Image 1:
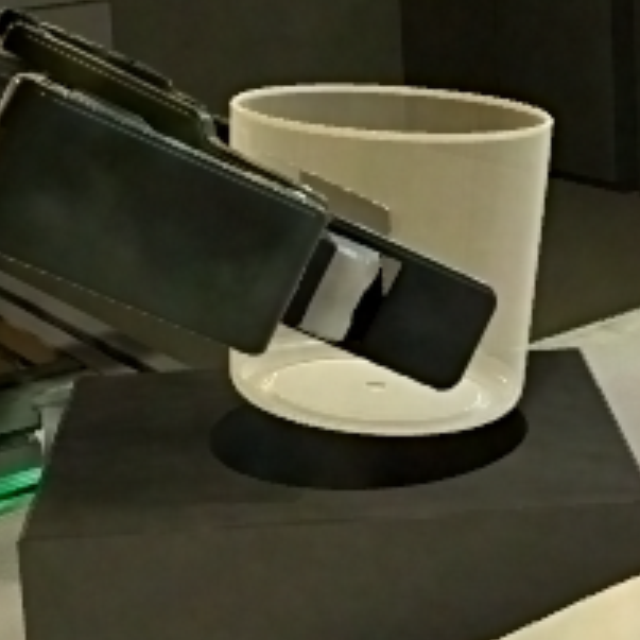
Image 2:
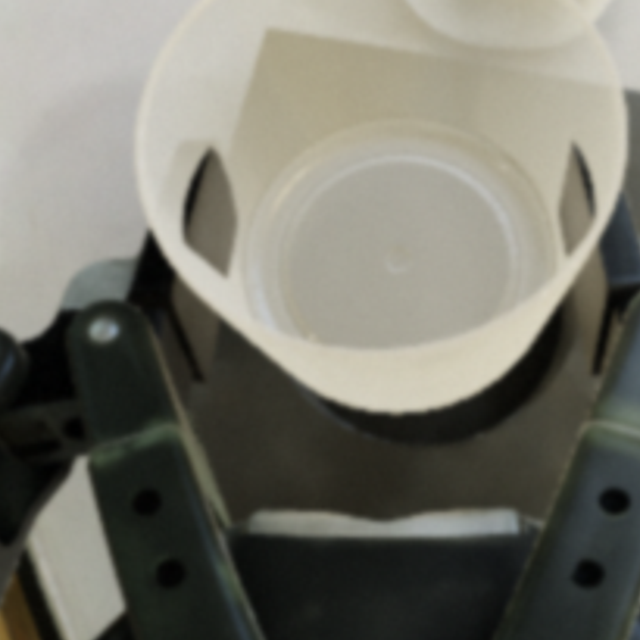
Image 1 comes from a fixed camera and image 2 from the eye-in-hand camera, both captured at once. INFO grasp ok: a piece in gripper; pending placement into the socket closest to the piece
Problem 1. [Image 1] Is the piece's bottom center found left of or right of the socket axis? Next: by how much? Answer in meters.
0.0020 m right
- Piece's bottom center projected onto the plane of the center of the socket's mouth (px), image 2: (400, 268)
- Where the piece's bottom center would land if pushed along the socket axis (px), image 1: (376, 420)
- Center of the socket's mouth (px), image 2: (421, 283)
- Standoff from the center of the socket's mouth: 0.0057 m
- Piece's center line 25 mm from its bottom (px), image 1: (381, 275)
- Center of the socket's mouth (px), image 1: (367, 429)
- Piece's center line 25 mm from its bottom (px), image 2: (391, 213)
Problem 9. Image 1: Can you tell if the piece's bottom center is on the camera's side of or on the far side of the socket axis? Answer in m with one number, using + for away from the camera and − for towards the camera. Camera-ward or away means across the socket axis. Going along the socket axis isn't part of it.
0.0048
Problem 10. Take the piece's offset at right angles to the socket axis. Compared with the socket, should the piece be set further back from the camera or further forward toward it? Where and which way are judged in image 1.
Further forward
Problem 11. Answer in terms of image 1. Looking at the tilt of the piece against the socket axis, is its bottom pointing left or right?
Left
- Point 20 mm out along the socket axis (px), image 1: (361, 334)
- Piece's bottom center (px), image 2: (399, 262)
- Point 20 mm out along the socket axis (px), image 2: (419, 261)
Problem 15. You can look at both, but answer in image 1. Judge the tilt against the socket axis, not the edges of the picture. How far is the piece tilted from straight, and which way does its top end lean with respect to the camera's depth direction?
1.8 degrees, top end away from the camera
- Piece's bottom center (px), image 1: (374, 394)
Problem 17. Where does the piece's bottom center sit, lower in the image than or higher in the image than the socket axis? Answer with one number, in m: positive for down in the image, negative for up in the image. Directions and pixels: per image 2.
-0.0030
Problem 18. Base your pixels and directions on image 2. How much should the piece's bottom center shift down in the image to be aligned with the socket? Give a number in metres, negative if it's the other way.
0.0030
